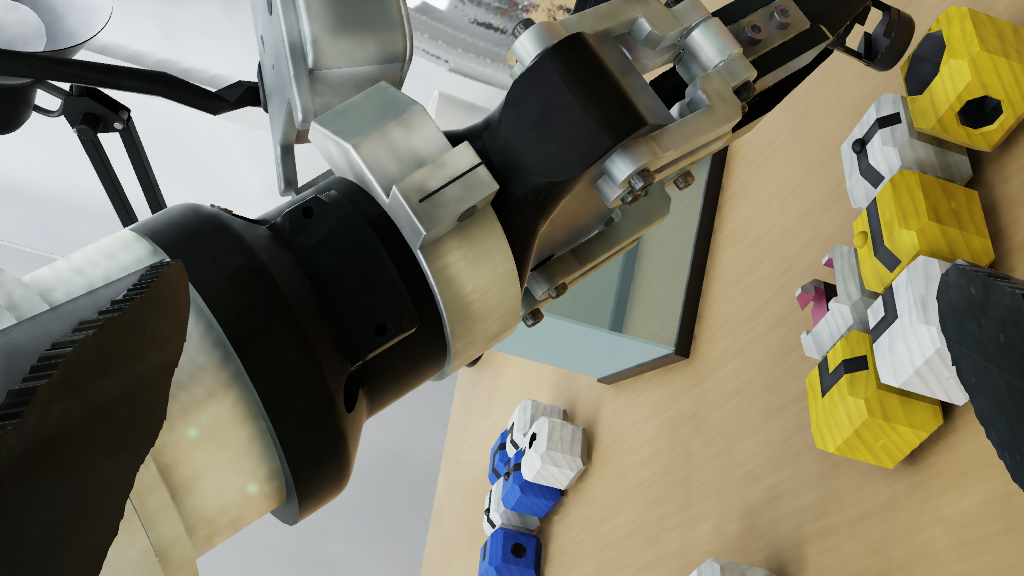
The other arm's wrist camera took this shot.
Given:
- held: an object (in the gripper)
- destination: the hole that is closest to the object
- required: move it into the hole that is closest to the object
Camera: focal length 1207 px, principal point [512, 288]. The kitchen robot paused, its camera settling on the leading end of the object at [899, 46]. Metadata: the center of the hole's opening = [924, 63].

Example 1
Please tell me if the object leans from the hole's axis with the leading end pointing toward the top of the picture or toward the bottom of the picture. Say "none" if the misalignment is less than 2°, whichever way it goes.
down

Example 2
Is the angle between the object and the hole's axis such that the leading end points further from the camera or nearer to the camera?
nearer

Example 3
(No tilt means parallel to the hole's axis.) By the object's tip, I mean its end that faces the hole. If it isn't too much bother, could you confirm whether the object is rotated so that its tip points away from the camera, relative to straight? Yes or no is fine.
No

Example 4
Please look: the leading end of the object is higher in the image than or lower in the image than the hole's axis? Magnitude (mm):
higher, 2.1 mm

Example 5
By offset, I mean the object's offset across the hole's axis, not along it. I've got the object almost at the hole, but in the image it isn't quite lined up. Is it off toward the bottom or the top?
top

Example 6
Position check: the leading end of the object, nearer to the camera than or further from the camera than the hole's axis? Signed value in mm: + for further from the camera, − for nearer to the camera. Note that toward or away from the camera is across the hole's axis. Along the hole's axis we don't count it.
6.1

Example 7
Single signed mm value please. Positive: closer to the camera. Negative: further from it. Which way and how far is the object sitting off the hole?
-6.1
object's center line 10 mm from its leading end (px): [867, 30]
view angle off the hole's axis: 63.9°
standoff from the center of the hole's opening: 5.7 mm
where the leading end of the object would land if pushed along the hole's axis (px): [917, 52]
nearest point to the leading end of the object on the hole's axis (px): [905, 56]
